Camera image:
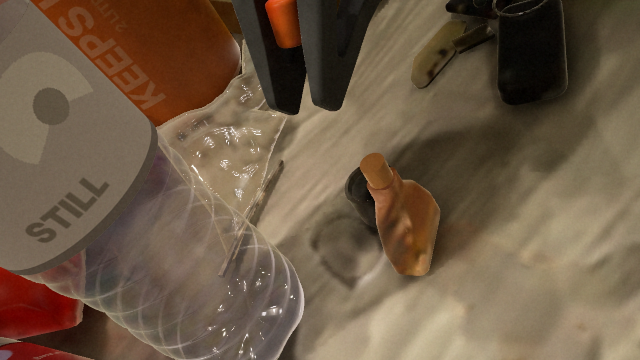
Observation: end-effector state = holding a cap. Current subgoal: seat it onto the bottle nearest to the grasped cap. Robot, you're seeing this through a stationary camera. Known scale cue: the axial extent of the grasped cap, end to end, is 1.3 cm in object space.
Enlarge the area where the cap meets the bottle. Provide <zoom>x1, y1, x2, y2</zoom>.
<zoom>190, 10, 450, 270</zoom>
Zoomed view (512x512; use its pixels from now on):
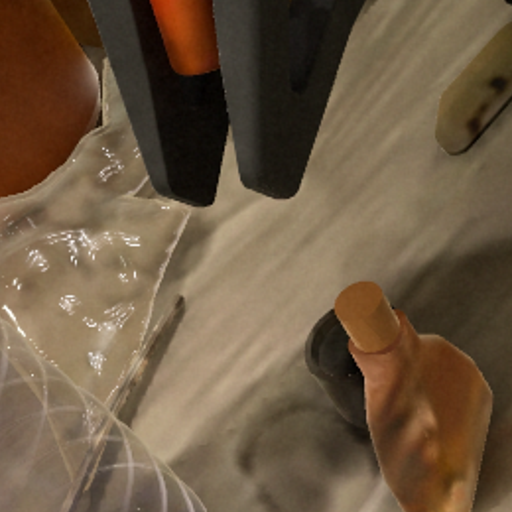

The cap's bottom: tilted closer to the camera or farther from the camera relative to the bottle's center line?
closer

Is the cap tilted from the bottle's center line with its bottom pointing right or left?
left

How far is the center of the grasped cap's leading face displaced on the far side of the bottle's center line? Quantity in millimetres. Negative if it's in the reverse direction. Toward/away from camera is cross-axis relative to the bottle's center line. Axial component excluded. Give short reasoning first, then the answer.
Bottom at [213, 60], bottle at [357, 300]
Gap along the axis ≈ 50.3 mm
Pushed straight on, it lands at [341, 272]
Its miss has a component of 32.3 px farther from the camera
Scale that way ≈ 3.69 px/mm
Offset = 32.3 / 3.69 = 8.8 mm
Answer: 8.8

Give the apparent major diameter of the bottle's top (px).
52 px

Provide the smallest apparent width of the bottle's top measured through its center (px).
35 px

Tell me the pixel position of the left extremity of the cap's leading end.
[174, 75]

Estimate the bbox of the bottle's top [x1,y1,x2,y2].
[333, 280, 381, 321]

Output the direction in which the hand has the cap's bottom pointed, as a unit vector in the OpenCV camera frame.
[0.29, 0.81, 0.51]

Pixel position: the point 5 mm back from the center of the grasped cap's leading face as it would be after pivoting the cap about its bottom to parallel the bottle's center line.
[197, 34]
